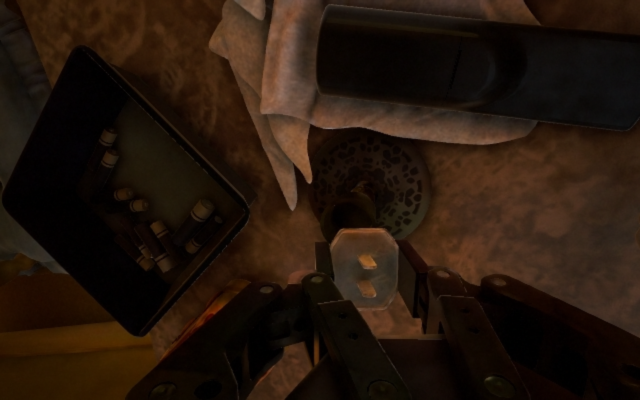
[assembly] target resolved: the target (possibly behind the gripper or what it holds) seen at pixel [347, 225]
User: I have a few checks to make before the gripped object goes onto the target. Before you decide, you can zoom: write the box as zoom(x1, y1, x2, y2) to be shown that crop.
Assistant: zoom(290, 150, 500, 360)
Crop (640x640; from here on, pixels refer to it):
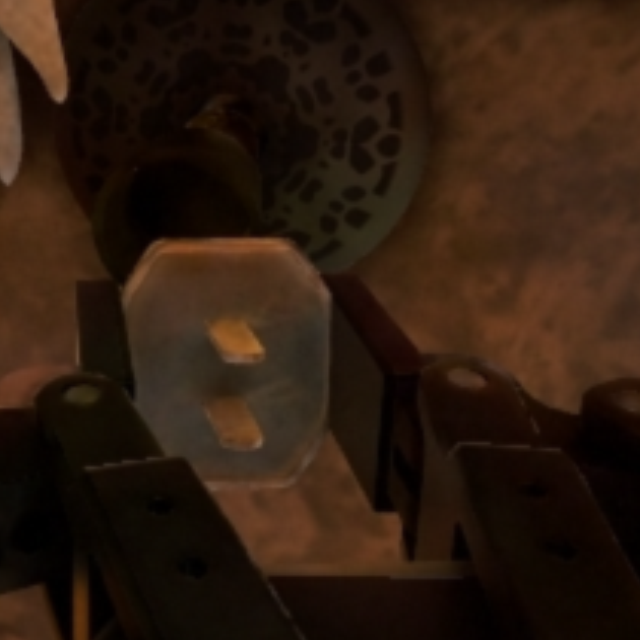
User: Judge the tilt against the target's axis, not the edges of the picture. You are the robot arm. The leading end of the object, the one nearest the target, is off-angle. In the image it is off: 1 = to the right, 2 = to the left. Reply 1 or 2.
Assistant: 2
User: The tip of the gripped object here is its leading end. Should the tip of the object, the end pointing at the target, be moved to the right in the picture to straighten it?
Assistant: Yes
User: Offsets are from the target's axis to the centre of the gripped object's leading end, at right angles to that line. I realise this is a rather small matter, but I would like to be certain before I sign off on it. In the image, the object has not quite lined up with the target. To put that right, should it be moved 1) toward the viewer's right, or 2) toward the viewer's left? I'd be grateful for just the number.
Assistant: 2
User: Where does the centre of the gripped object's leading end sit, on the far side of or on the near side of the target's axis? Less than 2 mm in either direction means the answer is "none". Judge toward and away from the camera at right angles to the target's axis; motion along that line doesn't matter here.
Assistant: far side
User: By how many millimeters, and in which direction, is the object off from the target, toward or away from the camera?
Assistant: 12 mm away from the camera
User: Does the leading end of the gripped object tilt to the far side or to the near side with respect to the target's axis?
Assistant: far side
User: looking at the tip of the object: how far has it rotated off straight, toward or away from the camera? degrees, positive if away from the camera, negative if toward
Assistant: +14°
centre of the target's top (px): [175, 231]
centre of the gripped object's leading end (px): [221, 360]
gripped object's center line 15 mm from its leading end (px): [239, 392]
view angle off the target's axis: 21°
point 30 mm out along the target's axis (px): [140, 297]
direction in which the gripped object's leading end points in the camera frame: [-0.05, -0.11, 0.99]
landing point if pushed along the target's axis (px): [232, 320]
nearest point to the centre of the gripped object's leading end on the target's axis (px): [158, 263]
